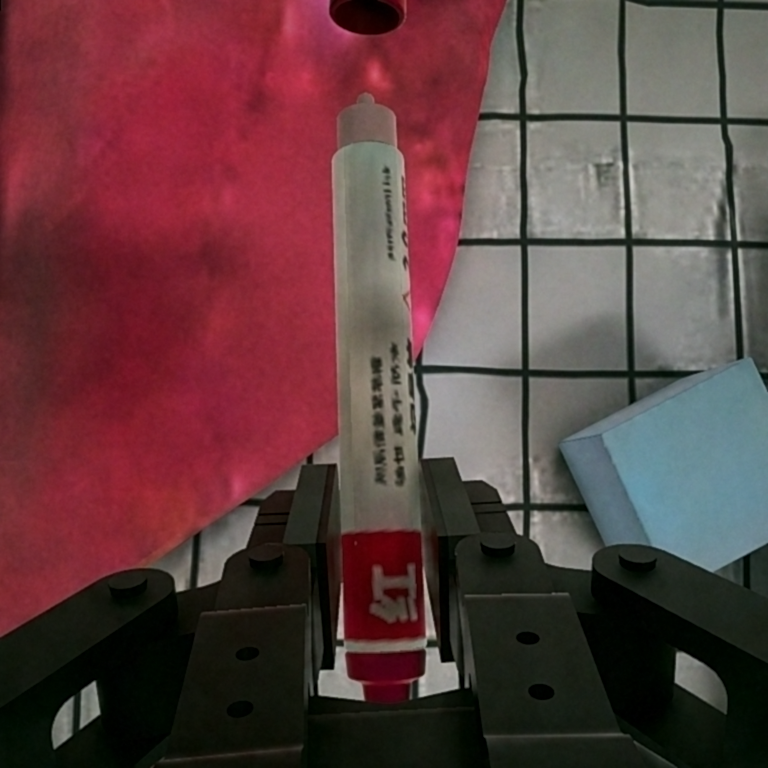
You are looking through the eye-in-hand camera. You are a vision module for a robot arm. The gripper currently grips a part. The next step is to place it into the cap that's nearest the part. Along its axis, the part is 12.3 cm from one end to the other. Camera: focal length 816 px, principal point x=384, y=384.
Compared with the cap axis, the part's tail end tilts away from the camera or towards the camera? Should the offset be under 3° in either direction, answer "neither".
Towards
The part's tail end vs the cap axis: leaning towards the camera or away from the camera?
Towards
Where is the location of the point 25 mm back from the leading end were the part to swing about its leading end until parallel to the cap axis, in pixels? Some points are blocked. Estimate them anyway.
x=359, y=208
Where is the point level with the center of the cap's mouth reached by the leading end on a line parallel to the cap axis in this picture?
x=369, y=22
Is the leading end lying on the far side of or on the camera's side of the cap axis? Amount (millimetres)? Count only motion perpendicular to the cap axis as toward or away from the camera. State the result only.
2.3 mm to the far side
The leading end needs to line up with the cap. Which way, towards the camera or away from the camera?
Towards
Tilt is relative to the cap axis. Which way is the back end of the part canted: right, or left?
It's canted right.
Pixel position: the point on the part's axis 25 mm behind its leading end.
x=369, y=201
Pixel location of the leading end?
x=365, y=94
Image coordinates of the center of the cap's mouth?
x=367, y=17
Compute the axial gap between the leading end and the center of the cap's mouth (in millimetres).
16.0
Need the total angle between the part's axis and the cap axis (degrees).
10
